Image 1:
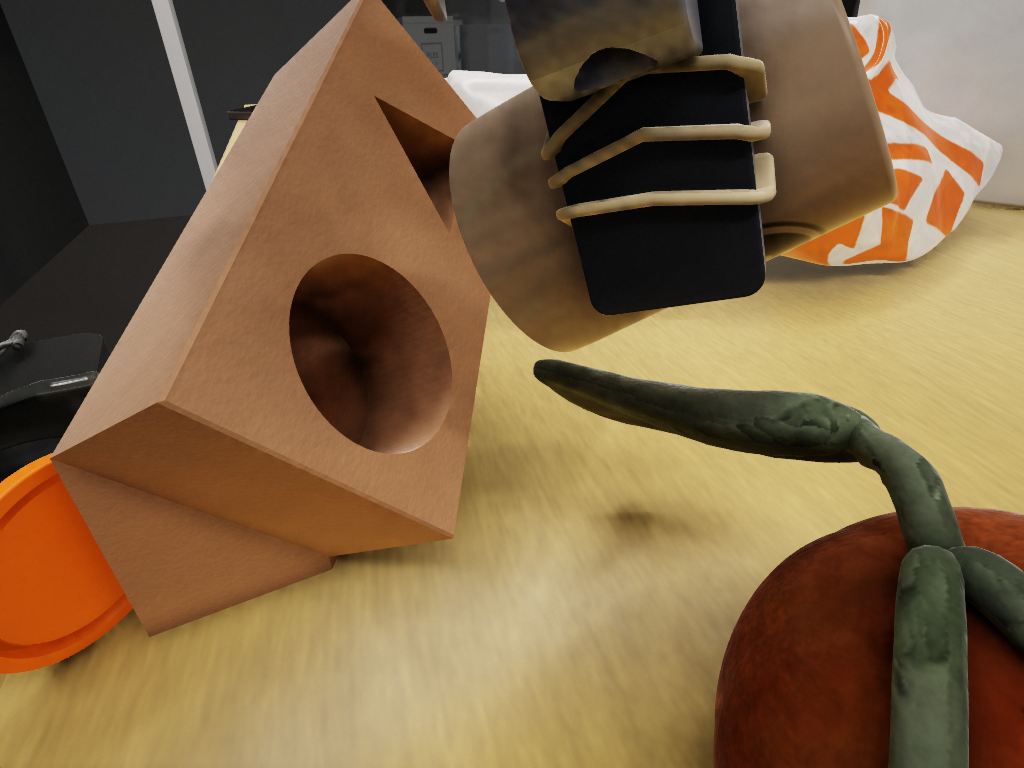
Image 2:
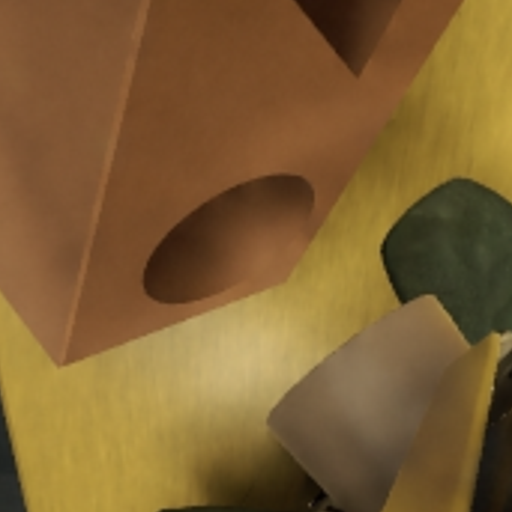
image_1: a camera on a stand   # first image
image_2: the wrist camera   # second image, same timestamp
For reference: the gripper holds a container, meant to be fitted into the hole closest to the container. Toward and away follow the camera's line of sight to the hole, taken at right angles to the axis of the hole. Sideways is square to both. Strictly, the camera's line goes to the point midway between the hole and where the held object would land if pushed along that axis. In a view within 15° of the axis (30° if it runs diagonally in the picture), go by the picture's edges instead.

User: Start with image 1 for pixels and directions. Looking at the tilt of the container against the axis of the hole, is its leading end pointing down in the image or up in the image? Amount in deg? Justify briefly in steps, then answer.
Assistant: Leading end at (532, 237)
50 mm back along its center line: (824, 87)
If it were straight, that would be at (827, 95)
The difference has a component of 7.1 px up in the image
At about 7.48 px/mm, that's 7.1 / 7.48 = 0.9 mm
Its rear end leans asin(0.9 / 50) = 1° that way, so its leading end points down in the image
So: 1 degree down
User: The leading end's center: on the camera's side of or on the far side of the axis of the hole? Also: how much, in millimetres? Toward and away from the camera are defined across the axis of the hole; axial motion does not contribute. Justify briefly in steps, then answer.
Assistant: Image 1: leading end at (532, 237), hole at (382, 351)
Image 2: leading end at (354, 360), hole at (236, 242)
Let g be the gap along the axis, d the offset away from image 1's camera, and s the offset downward in image 1
s ≈ -8.2 mm
In image 1 it looks 33.9 mm out along the axis: 0.72 g + 0.69 d + 0.03 s = 33.9
In image 2 it looks 3.6 mm across the axis (right is positive): 0.98 d + 0.22 s = 3.6
Solving: g = 42.1 mm, d = 5.5 mm
So: 5.5 mm to the far side
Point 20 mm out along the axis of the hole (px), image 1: (448, 323)
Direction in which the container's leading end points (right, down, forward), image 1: [-0.78, 0.27, 0.56]
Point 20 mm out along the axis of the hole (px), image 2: (287, 304)
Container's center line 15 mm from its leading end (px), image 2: (397, 413)
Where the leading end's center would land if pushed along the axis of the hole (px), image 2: (238, 219)
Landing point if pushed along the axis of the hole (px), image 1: (381, 311)
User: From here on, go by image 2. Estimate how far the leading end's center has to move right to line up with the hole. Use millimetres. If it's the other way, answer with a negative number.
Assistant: -3.8
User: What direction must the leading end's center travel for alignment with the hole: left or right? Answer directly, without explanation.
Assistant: Left
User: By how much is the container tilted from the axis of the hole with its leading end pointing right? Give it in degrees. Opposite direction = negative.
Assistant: 1
